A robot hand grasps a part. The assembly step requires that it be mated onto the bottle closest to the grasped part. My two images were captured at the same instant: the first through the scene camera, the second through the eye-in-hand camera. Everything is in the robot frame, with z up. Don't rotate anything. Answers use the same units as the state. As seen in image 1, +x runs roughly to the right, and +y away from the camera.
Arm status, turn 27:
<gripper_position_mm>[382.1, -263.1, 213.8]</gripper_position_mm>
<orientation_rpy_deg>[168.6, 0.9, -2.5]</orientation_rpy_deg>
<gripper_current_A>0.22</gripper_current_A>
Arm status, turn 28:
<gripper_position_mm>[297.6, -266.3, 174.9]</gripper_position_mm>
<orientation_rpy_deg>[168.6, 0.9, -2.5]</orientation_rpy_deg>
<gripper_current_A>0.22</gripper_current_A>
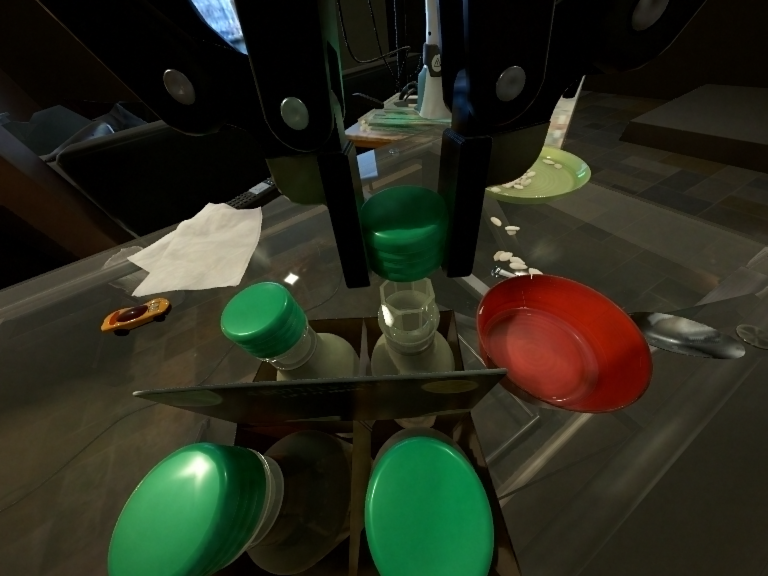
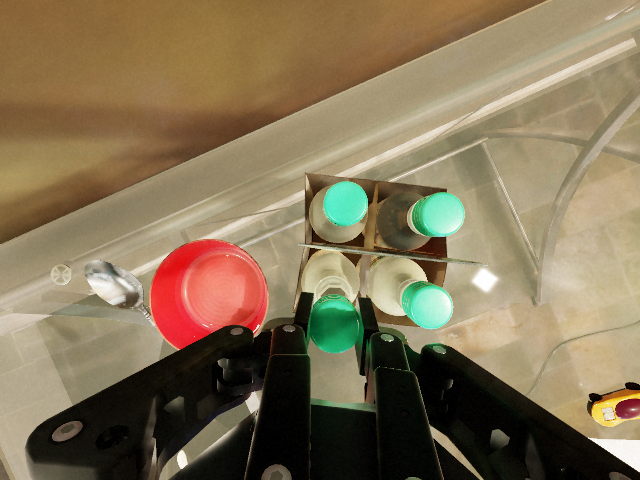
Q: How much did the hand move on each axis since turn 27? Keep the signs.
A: [-84.5, -3.2, -38.9]
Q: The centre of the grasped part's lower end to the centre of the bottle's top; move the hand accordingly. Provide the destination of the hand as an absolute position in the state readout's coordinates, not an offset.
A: [296.7, -272.2, 162.0]
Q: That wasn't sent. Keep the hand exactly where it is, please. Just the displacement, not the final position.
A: [0.0, 0.0, 0.0]
